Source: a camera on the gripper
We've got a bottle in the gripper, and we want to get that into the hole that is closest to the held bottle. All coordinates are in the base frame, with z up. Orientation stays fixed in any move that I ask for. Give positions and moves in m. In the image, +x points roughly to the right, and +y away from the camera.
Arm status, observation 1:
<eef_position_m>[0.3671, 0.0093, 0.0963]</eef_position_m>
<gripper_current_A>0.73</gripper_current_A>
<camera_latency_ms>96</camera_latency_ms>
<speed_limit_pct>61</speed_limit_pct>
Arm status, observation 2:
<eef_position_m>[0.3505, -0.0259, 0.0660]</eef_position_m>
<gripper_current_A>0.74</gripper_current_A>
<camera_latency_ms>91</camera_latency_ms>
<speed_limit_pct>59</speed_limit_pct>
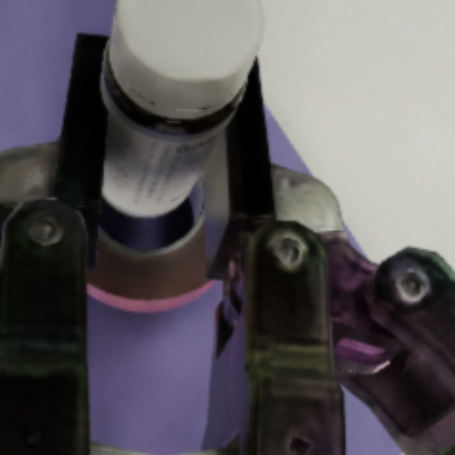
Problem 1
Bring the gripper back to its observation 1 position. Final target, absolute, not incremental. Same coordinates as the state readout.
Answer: [0.3671, 0.0093, 0.0963]
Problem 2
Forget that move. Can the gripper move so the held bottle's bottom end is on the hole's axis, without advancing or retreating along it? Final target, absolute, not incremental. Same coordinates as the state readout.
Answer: [0.3520, -0.0307, 0.0660]
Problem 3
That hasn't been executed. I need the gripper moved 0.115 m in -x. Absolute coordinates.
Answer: [0.2355, -0.0259, 0.0660]
